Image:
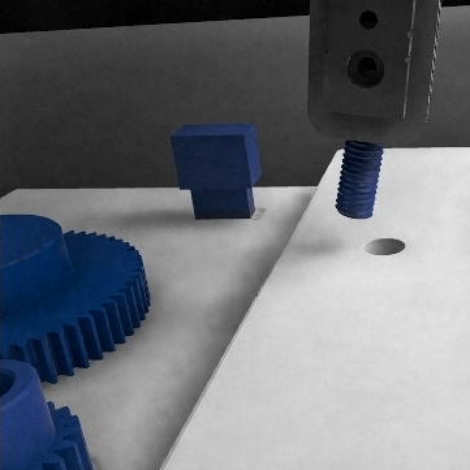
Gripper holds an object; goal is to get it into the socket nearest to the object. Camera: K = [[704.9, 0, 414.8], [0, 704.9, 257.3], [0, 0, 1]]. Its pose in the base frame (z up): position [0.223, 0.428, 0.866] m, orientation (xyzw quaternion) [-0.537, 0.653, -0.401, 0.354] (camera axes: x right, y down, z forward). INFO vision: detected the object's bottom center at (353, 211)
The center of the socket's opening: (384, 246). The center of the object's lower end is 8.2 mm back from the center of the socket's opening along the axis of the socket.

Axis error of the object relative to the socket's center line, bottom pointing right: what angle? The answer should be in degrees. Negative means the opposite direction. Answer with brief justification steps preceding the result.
Bottom at (353, 211)
10 mm back along its center line: (360, 167)
If it were straight, that would be at (350, 166)
The difference has a component of 10.4 px right
At about 4.82 px/mm, that's 10.4 / 4.82 = 2.2 mm
Its upper end leans asin(2.2 / 10) = 13° that way, so its bottom points left
=> -13
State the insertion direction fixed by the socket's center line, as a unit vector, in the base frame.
[0.00, 0.00, -1.00]
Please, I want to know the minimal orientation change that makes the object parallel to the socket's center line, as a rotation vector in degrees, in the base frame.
[-12, 4, 0]
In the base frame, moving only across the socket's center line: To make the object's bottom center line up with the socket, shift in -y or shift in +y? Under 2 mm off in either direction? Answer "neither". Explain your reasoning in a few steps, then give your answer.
Move right ≈ 6.1 mm, along [-0.09, -1.00, 0.00]
Move away from the camera ≈ -1.0 mm, along [1.00, -0.09, 0.00]
y: 6.1 × -1.0 + -1.0 × -0.09 = -6.0 mm
=> -y
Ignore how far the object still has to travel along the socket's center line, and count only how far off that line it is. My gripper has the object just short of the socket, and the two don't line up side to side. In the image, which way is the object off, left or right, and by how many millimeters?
Left, 6.1 mm
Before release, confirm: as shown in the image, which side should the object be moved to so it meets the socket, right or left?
Right
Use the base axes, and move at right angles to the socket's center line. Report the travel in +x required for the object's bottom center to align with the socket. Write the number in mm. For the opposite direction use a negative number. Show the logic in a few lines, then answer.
Move right ≈ 6.1 mm, along [-0.09, -1.00, 0.00]
Move away from the camera ≈ -1.0 mm, along [1.00, -0.09, 0.00]
x: 6.1 × -0.09 + -1.0 × 1.0 = -1.5 mm
=> -1.5
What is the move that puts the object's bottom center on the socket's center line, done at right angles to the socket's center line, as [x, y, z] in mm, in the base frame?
[-1.5, -5.9, 0.0]
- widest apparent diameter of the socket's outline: 41 px
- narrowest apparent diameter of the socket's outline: 17 px
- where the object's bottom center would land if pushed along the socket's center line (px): (356, 246)
